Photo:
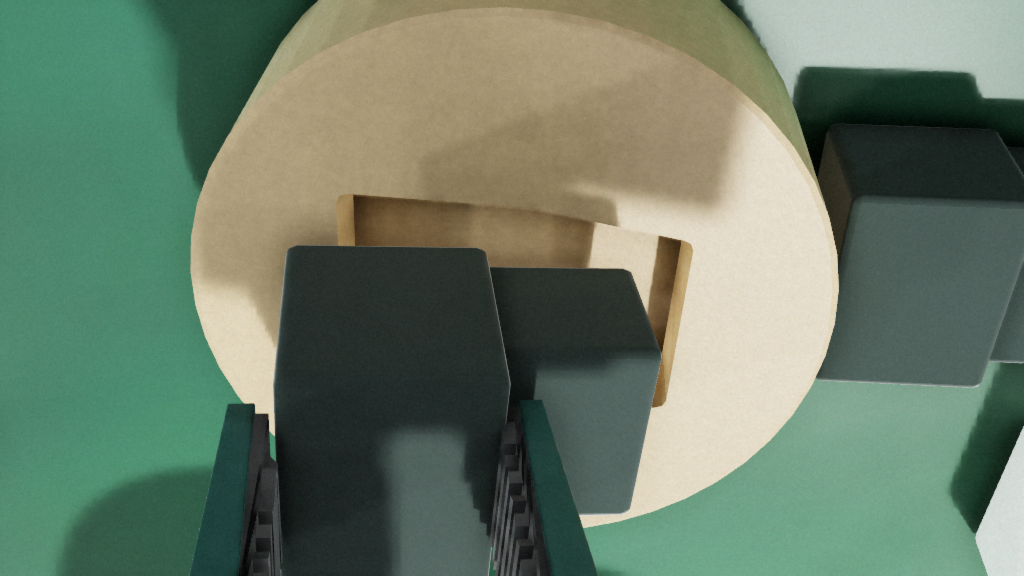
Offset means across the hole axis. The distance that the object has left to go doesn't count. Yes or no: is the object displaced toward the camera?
No
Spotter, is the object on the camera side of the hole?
No
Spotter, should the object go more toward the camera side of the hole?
Yes
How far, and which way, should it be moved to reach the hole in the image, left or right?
9.1 mm right
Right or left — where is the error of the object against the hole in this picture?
Left
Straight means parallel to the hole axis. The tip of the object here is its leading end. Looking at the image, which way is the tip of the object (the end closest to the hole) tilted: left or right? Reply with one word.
left
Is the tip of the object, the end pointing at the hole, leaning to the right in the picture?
No
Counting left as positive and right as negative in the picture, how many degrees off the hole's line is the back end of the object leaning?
-10°
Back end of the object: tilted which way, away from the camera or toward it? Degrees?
Toward the camera, 3°
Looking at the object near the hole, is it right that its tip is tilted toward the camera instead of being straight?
No
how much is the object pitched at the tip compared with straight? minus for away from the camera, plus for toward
-3°
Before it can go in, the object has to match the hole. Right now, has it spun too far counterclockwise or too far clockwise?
clockwise
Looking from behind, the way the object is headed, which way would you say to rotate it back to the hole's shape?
Counterclockwise.
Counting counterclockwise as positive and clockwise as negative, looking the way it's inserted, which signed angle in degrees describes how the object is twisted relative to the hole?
-2°
